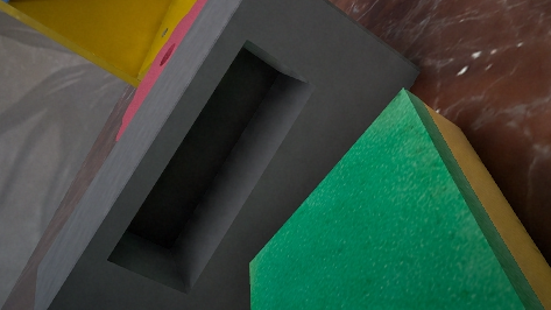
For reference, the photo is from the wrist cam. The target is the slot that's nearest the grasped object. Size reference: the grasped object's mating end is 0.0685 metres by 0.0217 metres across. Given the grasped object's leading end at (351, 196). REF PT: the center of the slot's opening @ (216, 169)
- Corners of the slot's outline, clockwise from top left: (246, 38), (317, 85), (187, 295), (106, 260)
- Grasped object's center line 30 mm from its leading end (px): (373, 272)
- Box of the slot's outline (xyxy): [106, 38, 317, 295]
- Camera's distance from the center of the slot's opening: 18.3 cm
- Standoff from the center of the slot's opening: 21.2 mm
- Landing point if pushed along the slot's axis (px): (322, 175)
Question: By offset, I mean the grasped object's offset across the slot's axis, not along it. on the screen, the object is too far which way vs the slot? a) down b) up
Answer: a
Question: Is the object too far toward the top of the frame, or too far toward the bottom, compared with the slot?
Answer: Too far toward the bottom
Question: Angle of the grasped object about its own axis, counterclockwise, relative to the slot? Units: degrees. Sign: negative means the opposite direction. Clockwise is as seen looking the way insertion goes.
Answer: 1.1
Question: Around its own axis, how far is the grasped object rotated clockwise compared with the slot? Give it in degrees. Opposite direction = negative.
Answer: -1.1
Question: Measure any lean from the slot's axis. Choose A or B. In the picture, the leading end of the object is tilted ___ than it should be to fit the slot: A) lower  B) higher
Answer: B
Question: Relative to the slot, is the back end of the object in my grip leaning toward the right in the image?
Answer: No
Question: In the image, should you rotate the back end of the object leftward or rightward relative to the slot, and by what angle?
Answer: Rightward, 13.3°
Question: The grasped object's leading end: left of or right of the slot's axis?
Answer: Right
